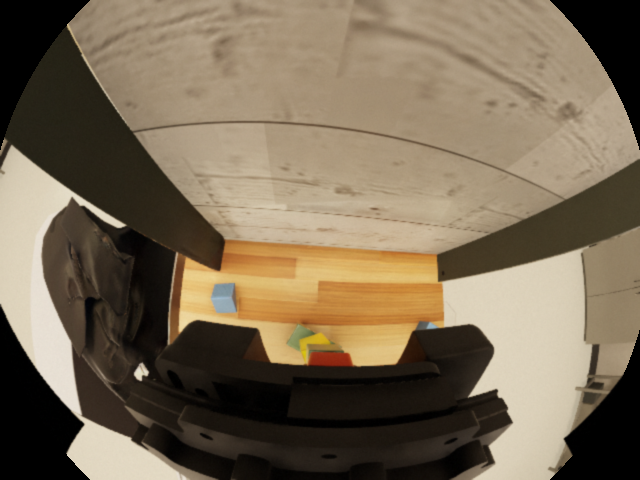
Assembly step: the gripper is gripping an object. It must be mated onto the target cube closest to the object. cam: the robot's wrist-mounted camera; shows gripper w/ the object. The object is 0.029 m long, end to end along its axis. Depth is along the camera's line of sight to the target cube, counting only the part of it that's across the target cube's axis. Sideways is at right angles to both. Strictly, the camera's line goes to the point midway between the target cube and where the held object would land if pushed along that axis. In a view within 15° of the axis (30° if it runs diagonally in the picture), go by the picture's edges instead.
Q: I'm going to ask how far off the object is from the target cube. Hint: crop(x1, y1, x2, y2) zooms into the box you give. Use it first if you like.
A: crop(270, 300, 370, 400)
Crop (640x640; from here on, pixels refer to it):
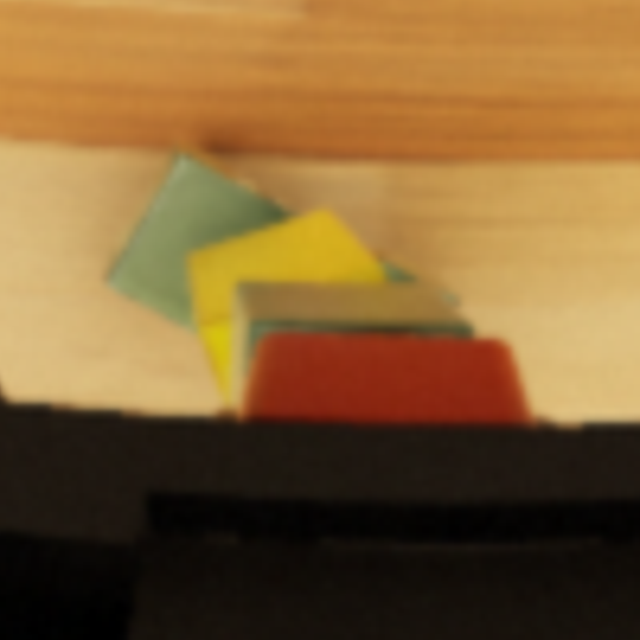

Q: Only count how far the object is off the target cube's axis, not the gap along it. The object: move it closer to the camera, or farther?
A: Farther

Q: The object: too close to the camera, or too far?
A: Too close

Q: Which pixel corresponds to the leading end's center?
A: (380, 449)

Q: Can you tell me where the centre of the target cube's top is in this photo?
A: (358, 431)

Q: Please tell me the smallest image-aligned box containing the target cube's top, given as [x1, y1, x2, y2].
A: [236, 320, 478, 533]

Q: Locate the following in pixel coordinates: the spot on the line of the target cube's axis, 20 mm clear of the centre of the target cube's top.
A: (383, 479)

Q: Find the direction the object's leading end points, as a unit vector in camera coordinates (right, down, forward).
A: [0.04, 0.18, 0.98]

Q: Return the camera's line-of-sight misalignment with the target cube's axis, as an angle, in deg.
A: 18.8°

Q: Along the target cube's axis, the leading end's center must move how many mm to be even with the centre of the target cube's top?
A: Can't tell exactly from this far: probably 13 to 33 mm. A closer look would help.

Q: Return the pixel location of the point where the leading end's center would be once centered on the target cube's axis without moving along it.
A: (380, 473)

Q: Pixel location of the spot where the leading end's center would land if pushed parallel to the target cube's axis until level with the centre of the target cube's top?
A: (358, 408)

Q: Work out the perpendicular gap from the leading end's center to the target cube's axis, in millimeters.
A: 3 mm
